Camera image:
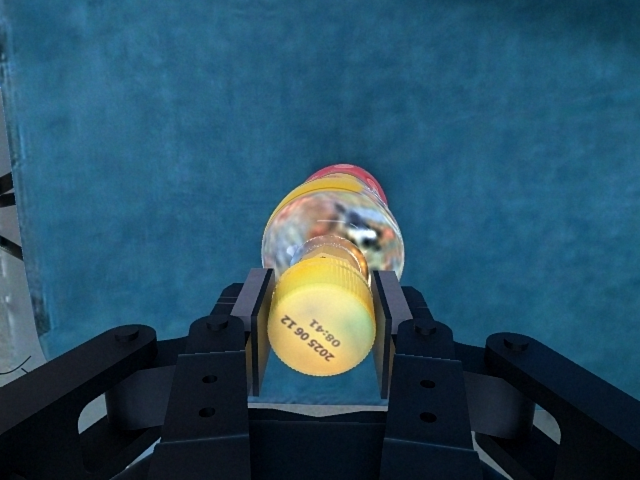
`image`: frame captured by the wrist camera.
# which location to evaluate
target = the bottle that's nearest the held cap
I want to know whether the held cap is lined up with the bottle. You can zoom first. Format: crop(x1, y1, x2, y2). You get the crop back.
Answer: crop(240, 190, 470, 420)
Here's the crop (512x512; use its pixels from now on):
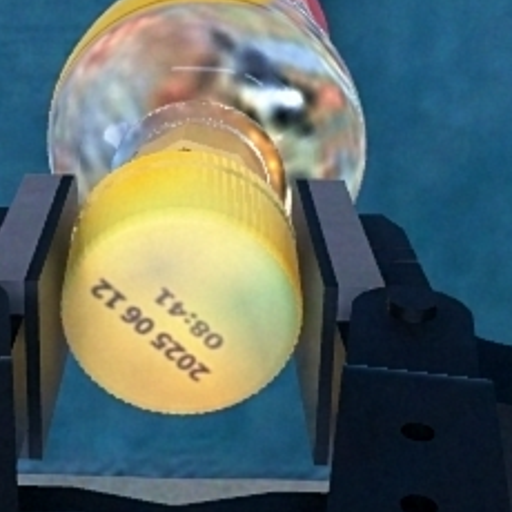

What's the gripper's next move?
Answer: Tilt the held cap's tail end 5 deg to the left and 11 deg nearer to the camera, pivoting on its leading end. Shift the held cap 5.0 mm further from the camera. Then guide it straight on.
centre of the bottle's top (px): [191, 213]
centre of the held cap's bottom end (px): [183, 251]
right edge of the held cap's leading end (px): [293, 270]
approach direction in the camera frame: [0.07, -0.20, 0.98]
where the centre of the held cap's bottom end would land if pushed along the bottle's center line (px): [197, 185]
